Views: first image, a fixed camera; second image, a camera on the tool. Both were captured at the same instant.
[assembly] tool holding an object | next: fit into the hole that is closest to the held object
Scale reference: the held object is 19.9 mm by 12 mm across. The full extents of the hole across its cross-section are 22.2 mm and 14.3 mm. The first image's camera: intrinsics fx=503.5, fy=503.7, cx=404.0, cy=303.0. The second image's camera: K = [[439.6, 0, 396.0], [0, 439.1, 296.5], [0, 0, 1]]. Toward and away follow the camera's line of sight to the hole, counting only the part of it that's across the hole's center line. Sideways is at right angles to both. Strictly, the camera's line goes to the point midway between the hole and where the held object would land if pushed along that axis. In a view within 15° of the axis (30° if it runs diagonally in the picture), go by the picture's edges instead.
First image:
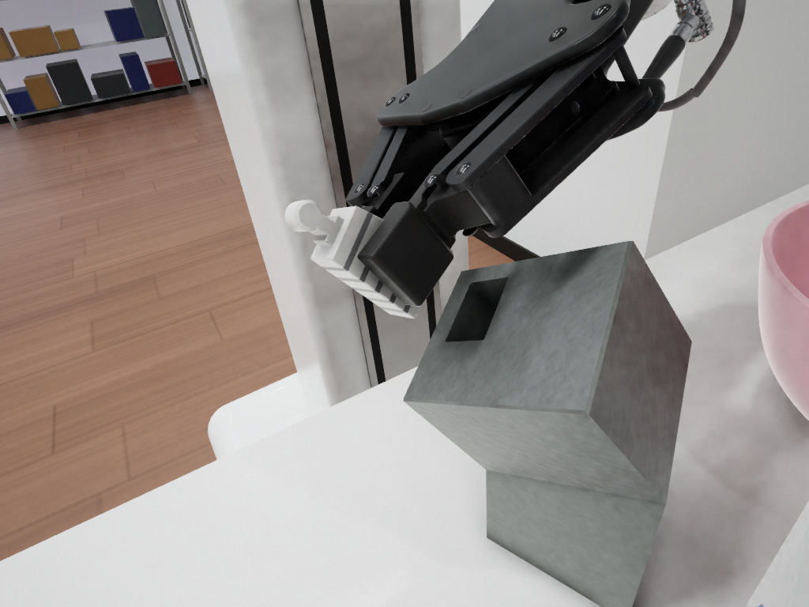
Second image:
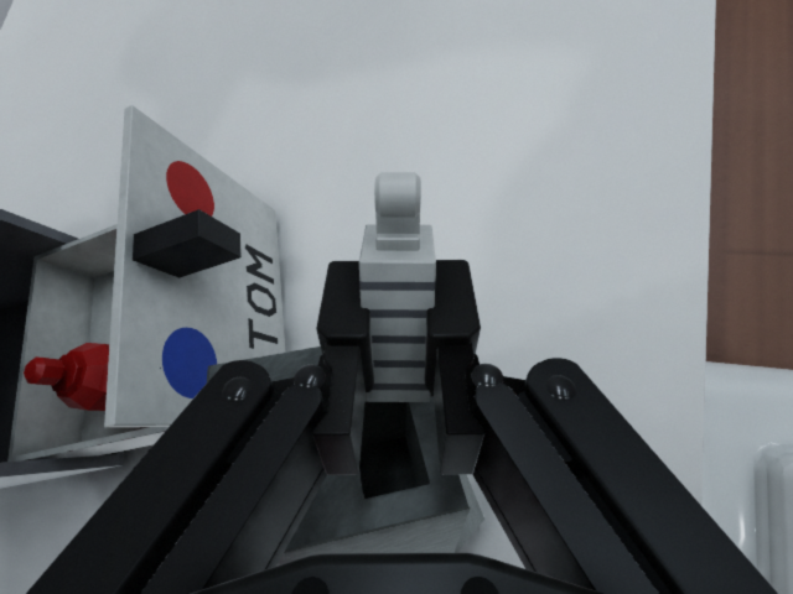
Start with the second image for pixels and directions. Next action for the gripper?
Swing the object's rear end 14° toward the camera, pivoting on its leading end. Twist it 13° counterclockwise, as seen from its rear end. Shift the object 2.9 mm left and 6.7 mm toward the camera. Then slide it straight in.
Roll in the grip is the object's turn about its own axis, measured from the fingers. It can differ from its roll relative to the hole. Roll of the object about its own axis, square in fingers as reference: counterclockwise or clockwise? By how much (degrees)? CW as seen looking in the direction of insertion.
Clockwise, 1°
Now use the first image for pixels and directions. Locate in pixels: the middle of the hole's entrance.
(476, 309)
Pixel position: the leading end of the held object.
(416, 282)
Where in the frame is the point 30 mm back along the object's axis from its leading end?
(325, 228)
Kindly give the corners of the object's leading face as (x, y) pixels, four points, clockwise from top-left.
(416, 249), (443, 249), (415, 319), (389, 314)
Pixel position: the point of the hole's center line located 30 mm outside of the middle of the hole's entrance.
(413, 239)
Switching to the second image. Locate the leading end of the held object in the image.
(398, 366)
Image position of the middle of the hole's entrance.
(386, 441)
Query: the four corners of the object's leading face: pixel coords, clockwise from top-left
(371, 335), (426, 335), (430, 403), (364, 402)
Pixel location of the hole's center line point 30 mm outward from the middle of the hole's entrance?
(383, 367)
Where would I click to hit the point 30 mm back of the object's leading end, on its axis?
(398, 230)
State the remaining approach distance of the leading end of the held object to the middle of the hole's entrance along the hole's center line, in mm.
20.4 mm
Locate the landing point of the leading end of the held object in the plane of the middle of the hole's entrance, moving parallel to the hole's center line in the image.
(398, 414)
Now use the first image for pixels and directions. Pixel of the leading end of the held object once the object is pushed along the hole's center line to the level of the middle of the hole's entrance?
(458, 327)
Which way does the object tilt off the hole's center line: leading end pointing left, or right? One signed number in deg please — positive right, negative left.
13
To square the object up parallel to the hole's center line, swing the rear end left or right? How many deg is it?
Right, 13°
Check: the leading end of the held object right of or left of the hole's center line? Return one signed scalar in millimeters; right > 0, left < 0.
-7.3
